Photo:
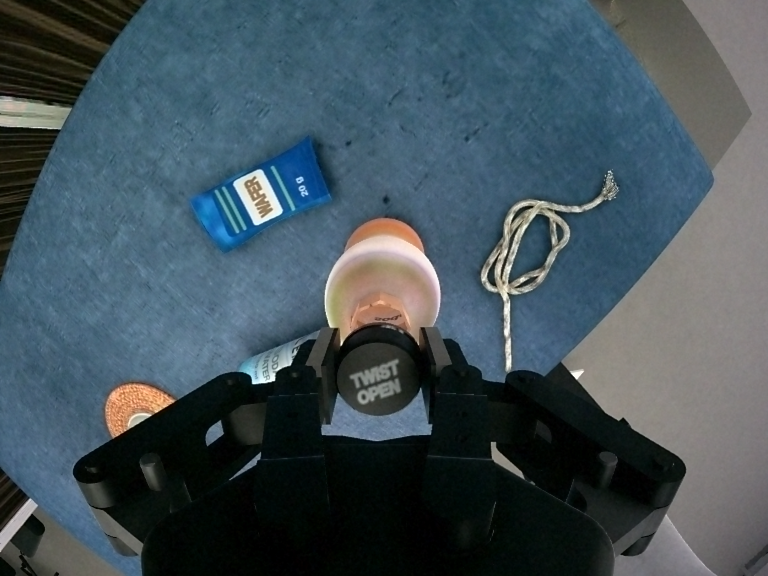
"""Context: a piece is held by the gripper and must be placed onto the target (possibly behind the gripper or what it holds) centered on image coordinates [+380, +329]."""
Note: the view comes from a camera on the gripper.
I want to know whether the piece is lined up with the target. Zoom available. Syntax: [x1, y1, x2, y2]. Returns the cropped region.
[330, 260, 480, 410]
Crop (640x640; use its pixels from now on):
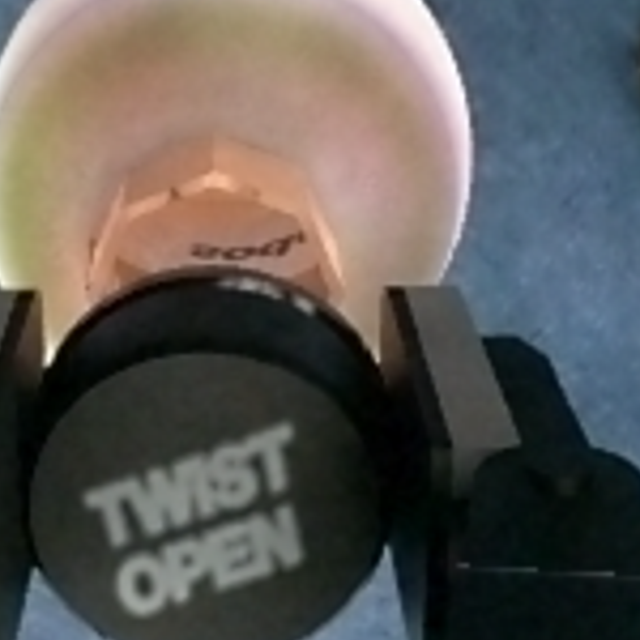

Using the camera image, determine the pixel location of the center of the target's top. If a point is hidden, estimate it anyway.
[215, 294]

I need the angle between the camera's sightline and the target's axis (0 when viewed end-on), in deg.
22.0°

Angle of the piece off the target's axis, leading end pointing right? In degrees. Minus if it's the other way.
0.6

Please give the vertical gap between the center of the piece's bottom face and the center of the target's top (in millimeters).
26.9 mm

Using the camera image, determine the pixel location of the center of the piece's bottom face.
[213, 433]

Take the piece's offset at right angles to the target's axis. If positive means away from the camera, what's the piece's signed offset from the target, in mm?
+3.0 mm

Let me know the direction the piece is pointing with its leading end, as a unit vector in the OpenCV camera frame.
[0.00, -0.23, 0.97]

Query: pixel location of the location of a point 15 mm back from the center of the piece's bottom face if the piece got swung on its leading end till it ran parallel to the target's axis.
[212, 513]

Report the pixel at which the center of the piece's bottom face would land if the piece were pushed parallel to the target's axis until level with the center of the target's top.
[214, 320]
